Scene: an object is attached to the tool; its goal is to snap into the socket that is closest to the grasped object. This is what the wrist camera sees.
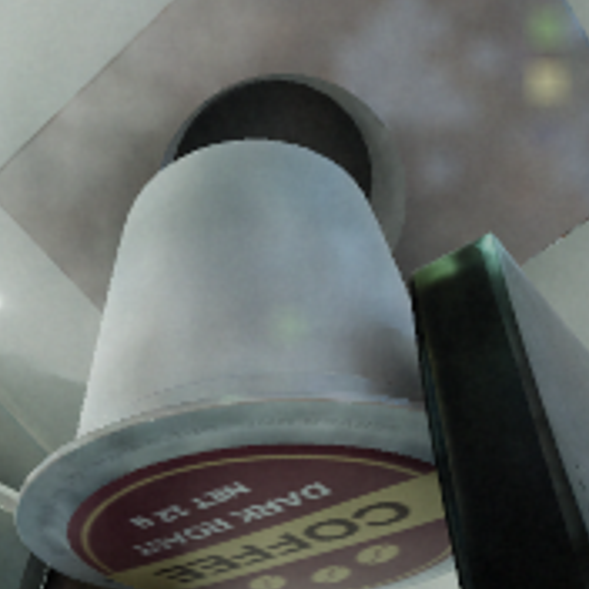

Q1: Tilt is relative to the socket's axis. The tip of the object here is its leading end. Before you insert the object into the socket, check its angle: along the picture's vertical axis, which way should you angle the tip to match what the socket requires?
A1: Down
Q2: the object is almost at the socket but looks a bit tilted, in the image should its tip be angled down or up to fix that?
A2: its tip should be angled down.
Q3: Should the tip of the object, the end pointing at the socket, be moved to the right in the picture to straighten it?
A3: Yes
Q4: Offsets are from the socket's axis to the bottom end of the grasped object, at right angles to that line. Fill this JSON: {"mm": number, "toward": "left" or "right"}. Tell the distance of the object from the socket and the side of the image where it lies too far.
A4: {"mm": 5.3, "toward": "left"}
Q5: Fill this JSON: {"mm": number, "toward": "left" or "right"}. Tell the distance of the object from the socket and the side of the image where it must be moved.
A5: {"mm": 5.3, "toward": "right"}
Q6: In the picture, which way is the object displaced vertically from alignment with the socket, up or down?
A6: Down
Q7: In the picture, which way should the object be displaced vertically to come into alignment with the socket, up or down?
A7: Up
